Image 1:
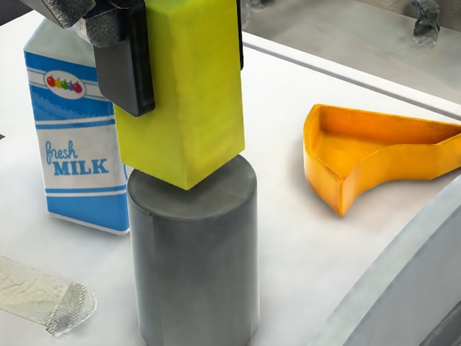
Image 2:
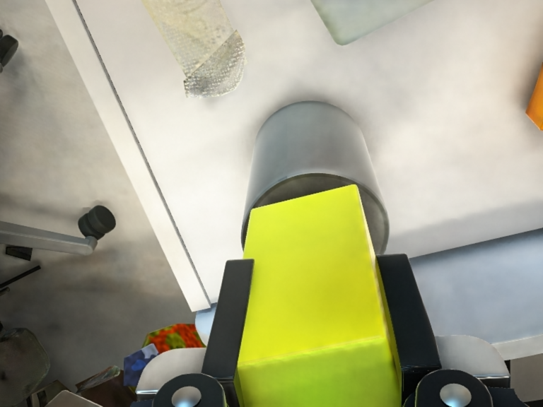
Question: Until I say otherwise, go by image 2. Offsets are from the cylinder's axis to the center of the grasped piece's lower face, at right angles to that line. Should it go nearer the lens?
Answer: No
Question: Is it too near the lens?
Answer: Yes
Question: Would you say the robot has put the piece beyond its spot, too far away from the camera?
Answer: No
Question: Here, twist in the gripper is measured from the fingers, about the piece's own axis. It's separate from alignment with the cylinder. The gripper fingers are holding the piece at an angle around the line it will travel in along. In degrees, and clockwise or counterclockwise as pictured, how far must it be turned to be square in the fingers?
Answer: 11 degrees, clockwise
